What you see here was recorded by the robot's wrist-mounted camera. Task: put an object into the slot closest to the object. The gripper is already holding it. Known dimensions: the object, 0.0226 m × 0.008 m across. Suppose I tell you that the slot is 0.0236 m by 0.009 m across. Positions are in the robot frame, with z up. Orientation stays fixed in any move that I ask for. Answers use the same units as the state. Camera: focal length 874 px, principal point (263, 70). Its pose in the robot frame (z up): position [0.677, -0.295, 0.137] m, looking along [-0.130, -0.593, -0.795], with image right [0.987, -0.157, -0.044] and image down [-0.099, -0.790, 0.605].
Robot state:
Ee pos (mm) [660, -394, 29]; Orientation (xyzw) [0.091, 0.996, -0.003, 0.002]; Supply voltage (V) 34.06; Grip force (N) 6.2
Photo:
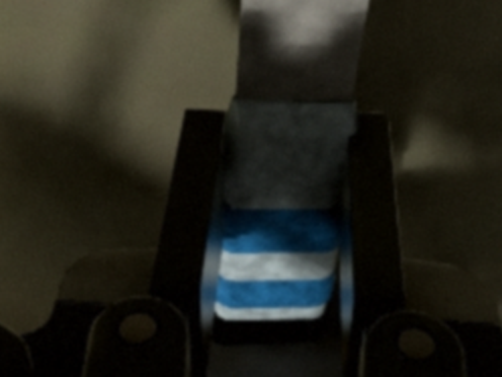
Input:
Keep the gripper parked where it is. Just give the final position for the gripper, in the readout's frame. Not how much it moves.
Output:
[660, -394, 29]
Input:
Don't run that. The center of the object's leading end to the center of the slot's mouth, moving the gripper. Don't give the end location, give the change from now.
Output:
[-1, -4, 0]
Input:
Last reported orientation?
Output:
[0.091, 0.996, -0.003, 0.002]
